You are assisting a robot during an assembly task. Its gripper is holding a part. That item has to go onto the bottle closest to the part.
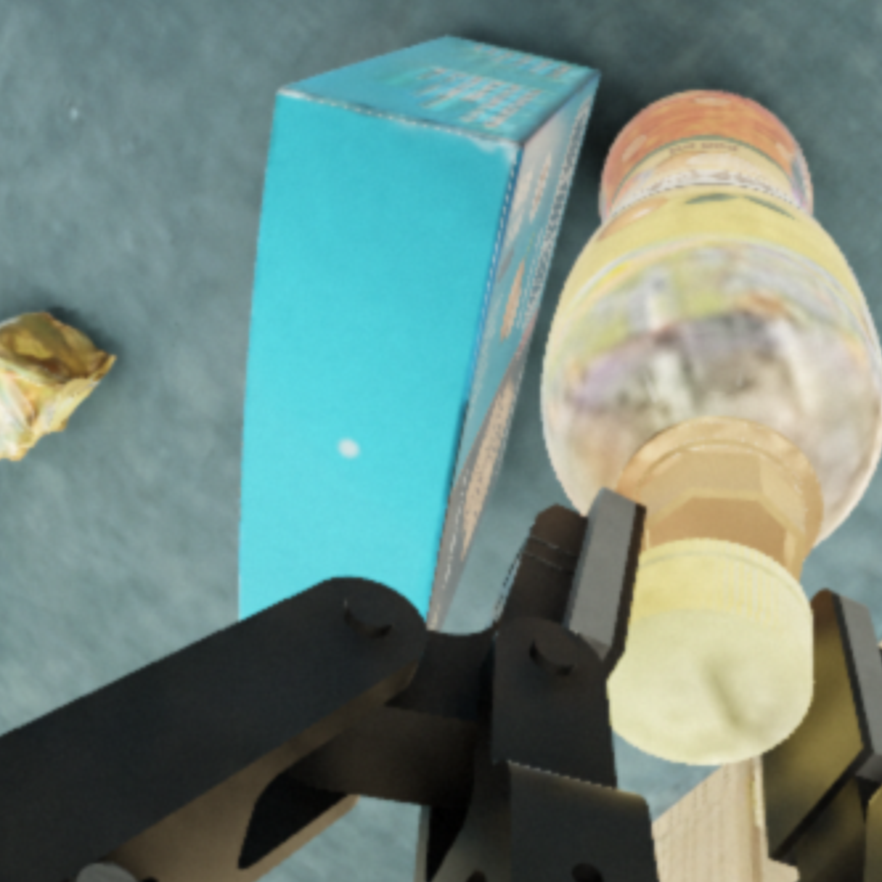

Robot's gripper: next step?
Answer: Swing the part's back end 3 degrees right, pivoting on its leading end. Move the part 2 mm right and 9 mm closer to the camera. Then guide it straight on.
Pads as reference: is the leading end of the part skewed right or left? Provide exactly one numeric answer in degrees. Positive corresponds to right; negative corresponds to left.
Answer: 1
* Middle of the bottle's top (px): [719, 560]
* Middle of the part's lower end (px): [705, 625]
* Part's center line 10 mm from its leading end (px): [700, 672]
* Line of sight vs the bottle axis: 35 degrees
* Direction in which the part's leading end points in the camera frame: [0.09, -0.46, 0.88]
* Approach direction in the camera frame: [0.04, -0.45, 0.89]
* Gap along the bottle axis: 3 mm
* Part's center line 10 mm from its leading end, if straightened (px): [704, 672]
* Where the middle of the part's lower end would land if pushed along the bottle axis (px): [705, 611]
